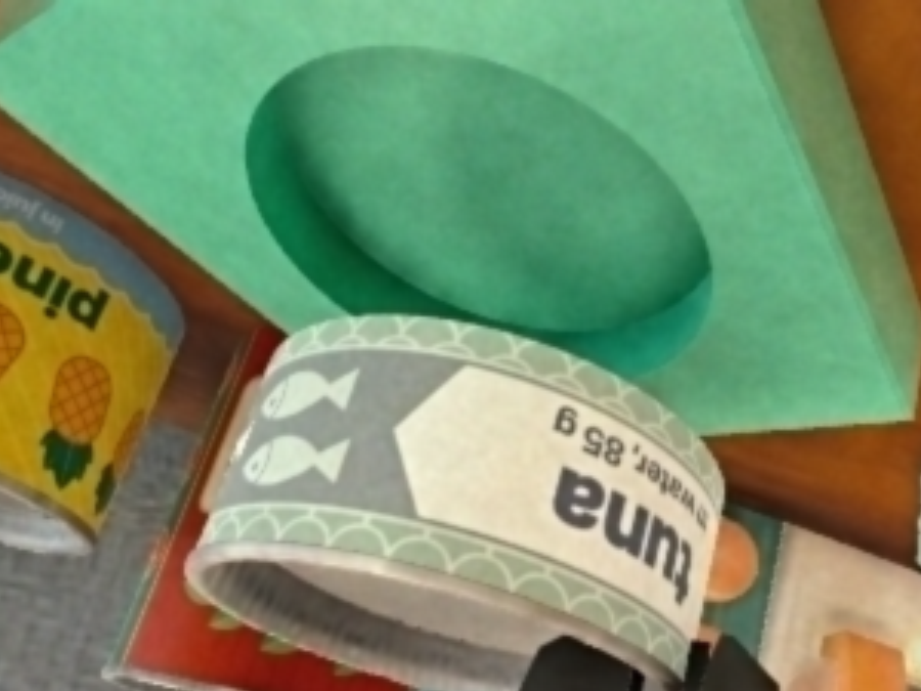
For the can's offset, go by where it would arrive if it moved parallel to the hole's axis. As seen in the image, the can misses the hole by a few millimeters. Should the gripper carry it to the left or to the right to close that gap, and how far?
To the left, 10.6 mm
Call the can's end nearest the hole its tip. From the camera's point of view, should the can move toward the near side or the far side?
Toward the near side.
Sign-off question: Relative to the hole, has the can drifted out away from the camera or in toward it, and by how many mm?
Out away from the camera, 5.9 mm
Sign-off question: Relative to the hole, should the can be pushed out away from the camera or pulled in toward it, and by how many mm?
In toward the camera, 5.9 mm
